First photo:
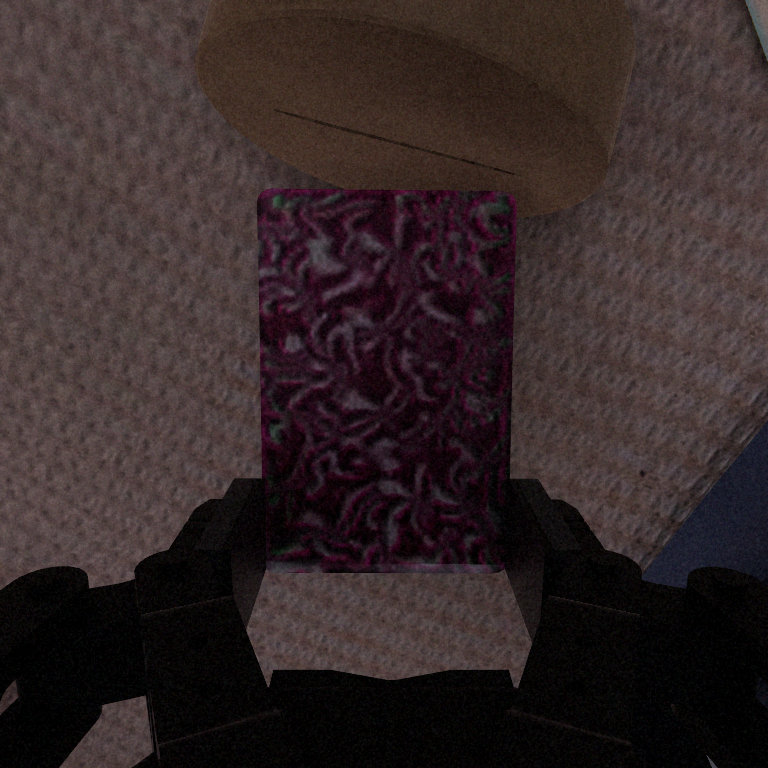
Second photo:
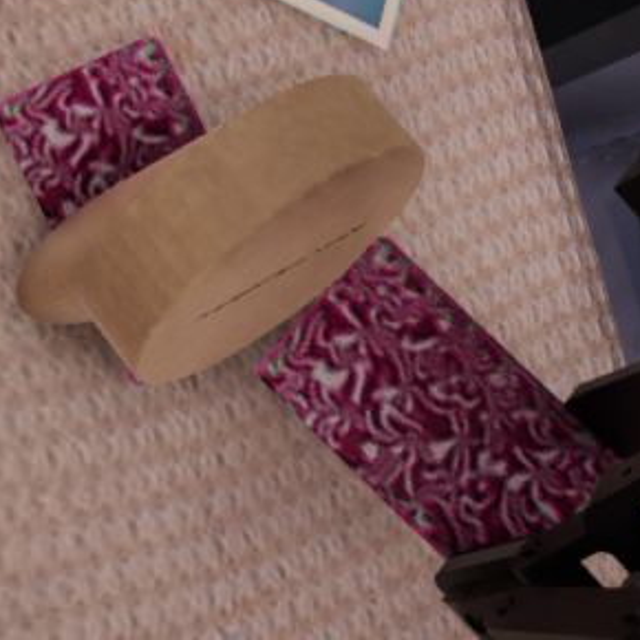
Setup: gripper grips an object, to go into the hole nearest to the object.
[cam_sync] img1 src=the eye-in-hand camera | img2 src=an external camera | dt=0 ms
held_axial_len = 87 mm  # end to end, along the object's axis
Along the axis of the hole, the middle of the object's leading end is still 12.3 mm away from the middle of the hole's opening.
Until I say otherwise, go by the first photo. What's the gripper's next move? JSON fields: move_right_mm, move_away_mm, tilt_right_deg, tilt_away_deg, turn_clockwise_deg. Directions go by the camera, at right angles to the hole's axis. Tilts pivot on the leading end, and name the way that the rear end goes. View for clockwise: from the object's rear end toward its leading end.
{"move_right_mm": -0.2, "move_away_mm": 4.5, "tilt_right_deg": -14, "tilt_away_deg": -7, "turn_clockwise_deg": 0}
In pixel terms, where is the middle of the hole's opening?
(398, 143)
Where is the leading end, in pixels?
(387, 189)
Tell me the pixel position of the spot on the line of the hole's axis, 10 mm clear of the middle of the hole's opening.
(387, 185)
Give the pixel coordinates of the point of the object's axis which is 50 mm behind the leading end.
(386, 415)
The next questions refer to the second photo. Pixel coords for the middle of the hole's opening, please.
(284, 270)
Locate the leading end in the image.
(320, 298)
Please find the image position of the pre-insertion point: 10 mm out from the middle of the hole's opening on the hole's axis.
(308, 300)
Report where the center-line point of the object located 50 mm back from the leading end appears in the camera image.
(465, 438)
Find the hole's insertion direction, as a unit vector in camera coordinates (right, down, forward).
[-0.60, -0.76, 0.24]
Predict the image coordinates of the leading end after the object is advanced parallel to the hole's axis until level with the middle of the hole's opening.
(290, 261)
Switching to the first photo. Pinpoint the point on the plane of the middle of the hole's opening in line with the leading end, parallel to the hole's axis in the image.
(401, 136)
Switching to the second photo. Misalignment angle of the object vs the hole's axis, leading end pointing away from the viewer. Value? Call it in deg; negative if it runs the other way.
-14
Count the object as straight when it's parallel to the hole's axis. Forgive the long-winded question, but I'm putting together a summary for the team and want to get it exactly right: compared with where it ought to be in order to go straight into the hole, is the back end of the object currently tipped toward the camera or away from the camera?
Away
